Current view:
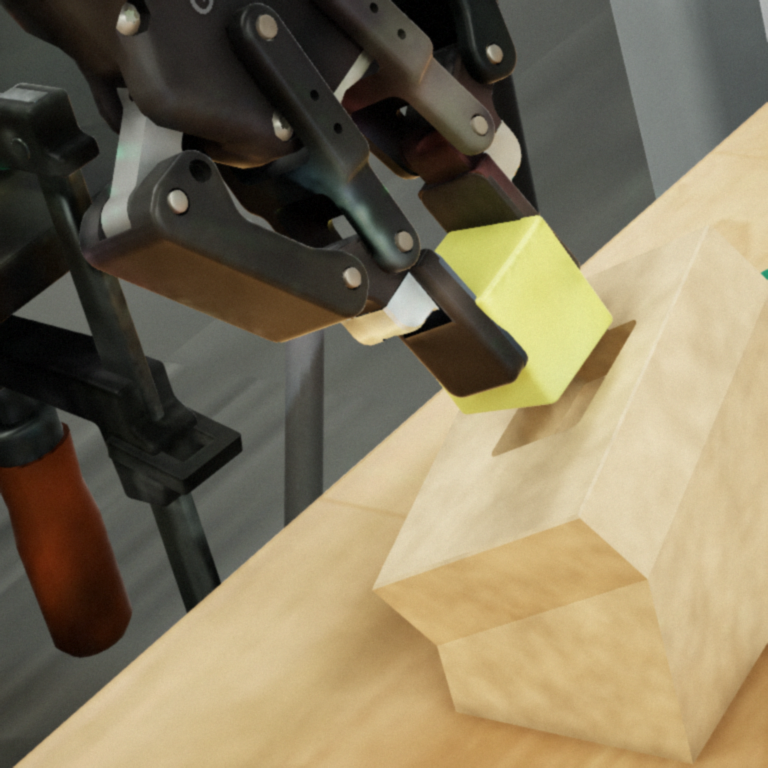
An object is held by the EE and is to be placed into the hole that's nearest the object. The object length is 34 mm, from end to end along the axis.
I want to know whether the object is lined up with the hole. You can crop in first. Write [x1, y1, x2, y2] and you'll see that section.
[240, 170, 630, 560]
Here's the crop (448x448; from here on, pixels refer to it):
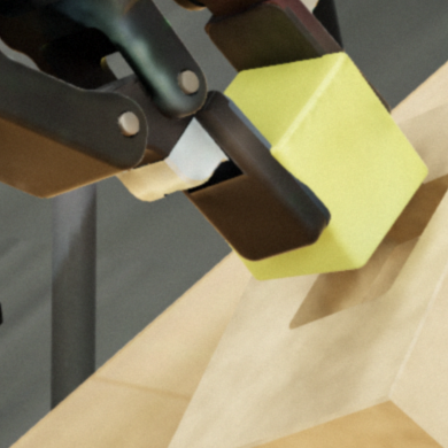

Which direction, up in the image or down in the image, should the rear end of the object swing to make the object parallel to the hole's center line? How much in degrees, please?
down, 10°

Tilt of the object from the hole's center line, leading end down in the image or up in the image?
down

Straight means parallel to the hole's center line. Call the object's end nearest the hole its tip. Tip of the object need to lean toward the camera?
Yes

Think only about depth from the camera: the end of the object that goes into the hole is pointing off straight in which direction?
Away from the camera

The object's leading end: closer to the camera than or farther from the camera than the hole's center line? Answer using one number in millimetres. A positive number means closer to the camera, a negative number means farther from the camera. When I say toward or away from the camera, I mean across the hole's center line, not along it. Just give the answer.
-0.1

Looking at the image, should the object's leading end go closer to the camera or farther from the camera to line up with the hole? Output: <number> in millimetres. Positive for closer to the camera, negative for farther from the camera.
0.1
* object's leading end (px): (343, 226)
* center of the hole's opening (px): (371, 251)
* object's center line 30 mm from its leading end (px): (267, 122)
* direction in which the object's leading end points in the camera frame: [0.53, 0.69, 0.50]
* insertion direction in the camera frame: [0.70, 0.62, 0.35]
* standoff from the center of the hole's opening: 8.3 mm
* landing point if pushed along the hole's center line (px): (370, 251)
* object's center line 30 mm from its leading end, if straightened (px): (241, 132)
